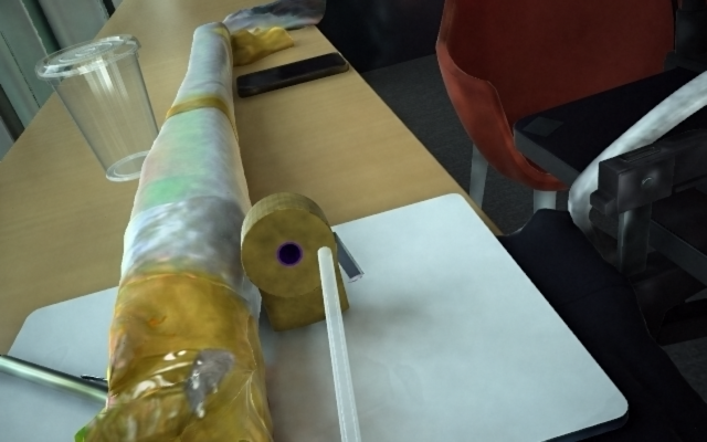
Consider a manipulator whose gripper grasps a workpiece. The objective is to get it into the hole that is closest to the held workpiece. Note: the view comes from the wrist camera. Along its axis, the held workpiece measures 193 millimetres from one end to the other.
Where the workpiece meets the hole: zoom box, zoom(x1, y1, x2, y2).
zoom(250, 180, 380, 310)
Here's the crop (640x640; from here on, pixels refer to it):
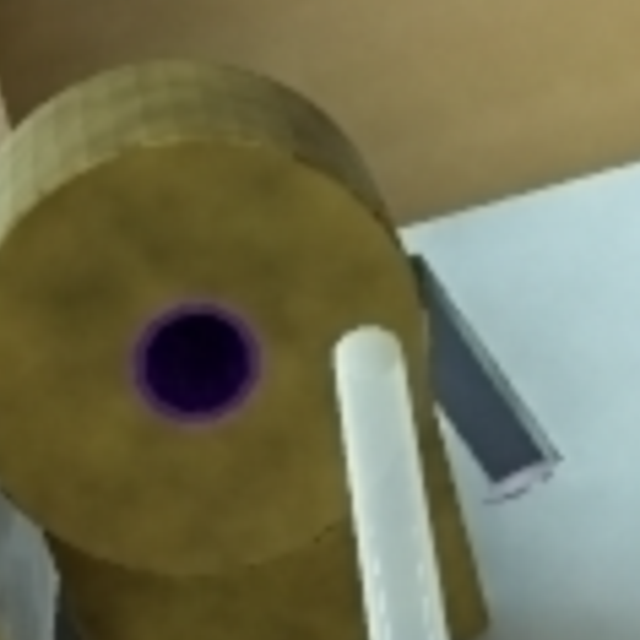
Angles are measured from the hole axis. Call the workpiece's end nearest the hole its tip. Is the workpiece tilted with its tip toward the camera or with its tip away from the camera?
It's tilted 17° with its tip toward the camera.
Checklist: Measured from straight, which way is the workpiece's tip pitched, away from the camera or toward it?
The tip is pitched 17° toward the camera.
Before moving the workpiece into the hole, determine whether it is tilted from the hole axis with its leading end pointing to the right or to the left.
Right
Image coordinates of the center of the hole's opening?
[196, 363]
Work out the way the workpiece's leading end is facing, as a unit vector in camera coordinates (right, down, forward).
[-0.13, -0.59, 0.79]
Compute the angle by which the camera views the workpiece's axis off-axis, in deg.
40 deg
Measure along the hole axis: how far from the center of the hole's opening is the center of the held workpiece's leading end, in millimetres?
11 mm
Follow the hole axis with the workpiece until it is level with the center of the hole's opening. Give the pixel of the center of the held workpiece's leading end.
[352, 309]
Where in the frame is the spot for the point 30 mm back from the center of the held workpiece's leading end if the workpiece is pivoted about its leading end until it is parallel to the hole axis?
[418, 493]
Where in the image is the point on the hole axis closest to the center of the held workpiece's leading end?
[205, 409]
